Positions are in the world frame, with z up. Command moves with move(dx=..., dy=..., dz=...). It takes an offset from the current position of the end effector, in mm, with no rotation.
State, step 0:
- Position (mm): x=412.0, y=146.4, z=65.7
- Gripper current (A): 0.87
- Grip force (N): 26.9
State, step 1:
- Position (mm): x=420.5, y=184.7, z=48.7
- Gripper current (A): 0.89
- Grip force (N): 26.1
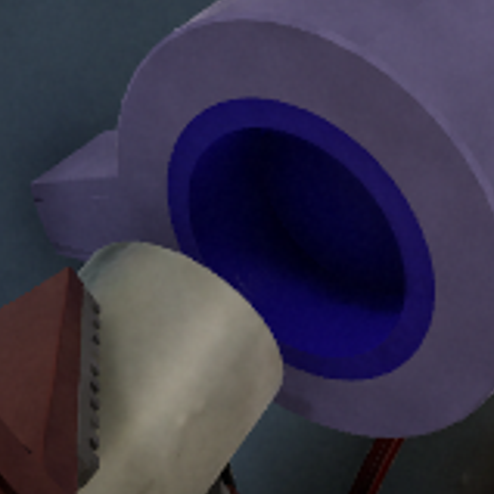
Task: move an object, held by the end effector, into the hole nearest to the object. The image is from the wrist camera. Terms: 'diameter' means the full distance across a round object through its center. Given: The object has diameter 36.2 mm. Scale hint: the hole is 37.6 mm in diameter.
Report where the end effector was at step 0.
x=412.0, y=146.4, z=65.7
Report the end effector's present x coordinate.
420.5 mm
